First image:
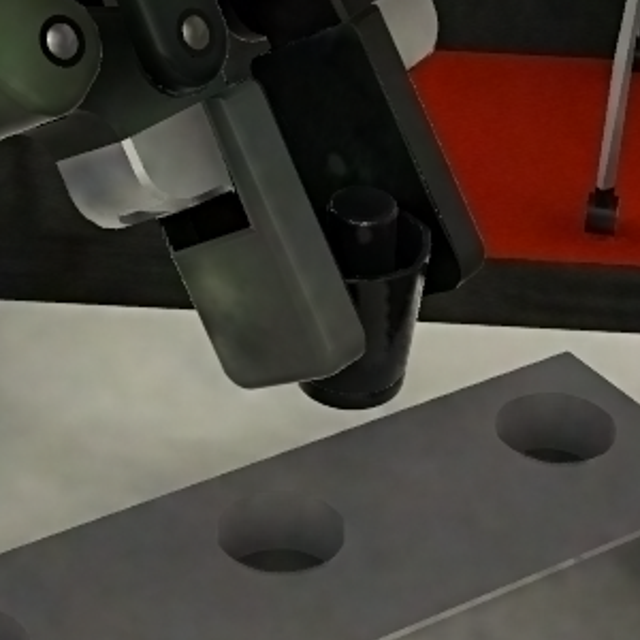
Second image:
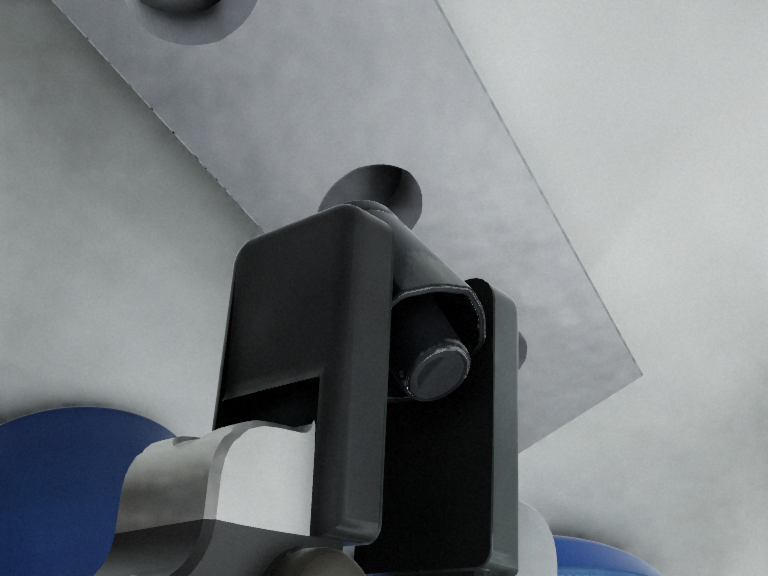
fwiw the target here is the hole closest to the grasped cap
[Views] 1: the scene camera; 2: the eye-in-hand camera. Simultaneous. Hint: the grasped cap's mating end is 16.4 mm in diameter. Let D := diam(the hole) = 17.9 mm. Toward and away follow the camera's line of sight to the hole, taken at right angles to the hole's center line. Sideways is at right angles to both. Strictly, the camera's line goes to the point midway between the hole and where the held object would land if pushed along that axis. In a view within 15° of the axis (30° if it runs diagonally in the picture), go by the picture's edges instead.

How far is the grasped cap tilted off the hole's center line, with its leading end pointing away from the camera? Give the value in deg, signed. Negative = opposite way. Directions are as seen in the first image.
5
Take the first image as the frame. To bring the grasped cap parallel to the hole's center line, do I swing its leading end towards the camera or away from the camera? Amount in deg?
towards, 5°
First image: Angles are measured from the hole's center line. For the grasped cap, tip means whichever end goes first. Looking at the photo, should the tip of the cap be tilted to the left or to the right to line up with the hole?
To the right.
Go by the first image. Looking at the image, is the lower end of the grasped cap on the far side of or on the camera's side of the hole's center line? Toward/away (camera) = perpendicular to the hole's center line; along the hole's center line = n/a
far side
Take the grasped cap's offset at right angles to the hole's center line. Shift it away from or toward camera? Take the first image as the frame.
Toward
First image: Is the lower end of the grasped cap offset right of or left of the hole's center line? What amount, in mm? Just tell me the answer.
right, 9 mm
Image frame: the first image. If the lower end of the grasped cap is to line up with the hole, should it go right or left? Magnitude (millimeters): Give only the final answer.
left, 9 mm
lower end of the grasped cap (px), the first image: (349, 376)
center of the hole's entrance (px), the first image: (280, 530)
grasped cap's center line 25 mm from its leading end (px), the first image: (361, 223)
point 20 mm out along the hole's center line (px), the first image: (282, 410)
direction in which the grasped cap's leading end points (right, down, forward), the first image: [-0.04, 0.76, 0.64]
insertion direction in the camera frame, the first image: [-0.01, 0.82, 0.58]
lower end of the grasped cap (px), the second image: (350, 244)
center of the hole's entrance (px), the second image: (370, 211)
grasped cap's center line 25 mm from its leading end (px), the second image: (427, 358)
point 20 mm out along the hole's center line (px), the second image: (411, 287)
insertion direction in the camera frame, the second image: [-0.31, -0.61, 0.73]
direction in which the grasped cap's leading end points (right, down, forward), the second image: [-0.39, -0.58, 0.72]
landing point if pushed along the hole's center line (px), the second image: (314, 172)
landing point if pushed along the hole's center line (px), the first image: (344, 489)
